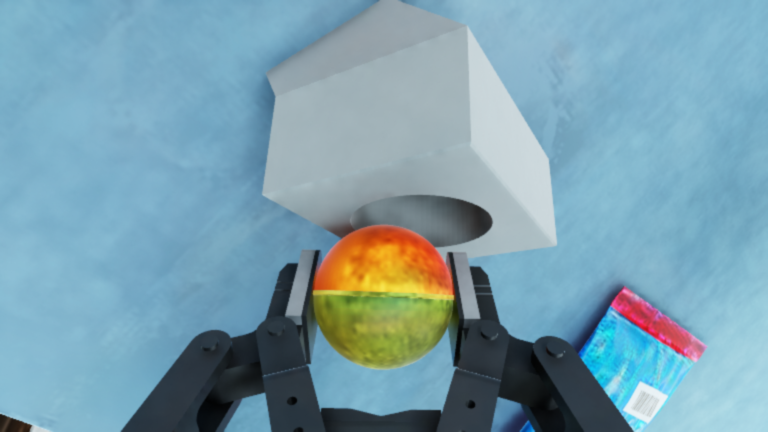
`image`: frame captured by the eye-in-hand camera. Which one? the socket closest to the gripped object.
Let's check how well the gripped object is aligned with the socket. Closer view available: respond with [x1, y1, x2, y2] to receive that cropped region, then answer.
[210, 72, 570, 432]
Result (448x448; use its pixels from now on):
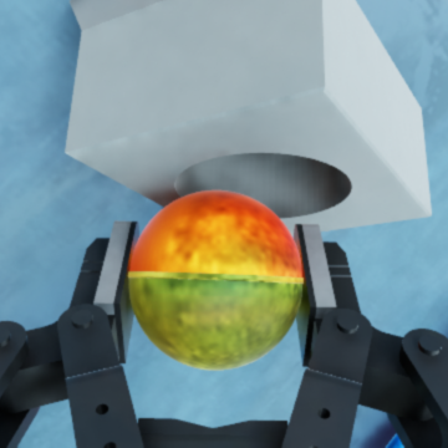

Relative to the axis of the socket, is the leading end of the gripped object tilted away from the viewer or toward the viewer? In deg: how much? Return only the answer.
toward, 13°

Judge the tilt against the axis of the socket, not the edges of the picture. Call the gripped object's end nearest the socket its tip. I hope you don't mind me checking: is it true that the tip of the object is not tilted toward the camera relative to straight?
No

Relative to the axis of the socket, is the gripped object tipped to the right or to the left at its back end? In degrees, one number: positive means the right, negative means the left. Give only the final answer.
0

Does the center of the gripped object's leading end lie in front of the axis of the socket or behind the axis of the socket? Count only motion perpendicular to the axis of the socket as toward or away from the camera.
in front

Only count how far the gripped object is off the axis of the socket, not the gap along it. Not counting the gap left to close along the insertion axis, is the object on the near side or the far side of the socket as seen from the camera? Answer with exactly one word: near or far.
near
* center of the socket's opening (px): x=262, y=190
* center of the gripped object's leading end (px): x=218, y=191
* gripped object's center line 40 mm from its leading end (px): x=213, y=334
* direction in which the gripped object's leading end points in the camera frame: [0.04, -0.99, 0.16]
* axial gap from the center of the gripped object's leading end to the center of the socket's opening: 2 mm
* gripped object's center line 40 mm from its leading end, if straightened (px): x=213, y=332
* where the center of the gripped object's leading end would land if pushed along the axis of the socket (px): x=219, y=185
